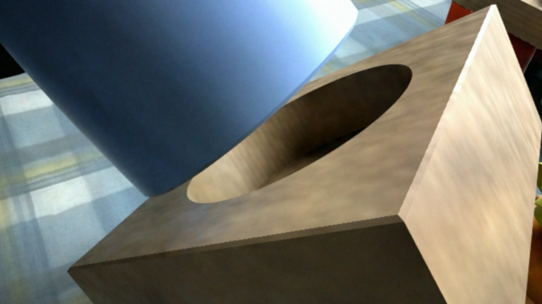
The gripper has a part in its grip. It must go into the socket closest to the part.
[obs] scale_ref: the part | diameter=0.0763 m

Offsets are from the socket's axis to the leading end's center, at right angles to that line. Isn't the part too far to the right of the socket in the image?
No

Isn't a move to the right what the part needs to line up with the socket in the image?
Yes

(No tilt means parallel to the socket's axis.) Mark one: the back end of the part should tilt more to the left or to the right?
right

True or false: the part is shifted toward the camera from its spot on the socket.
True
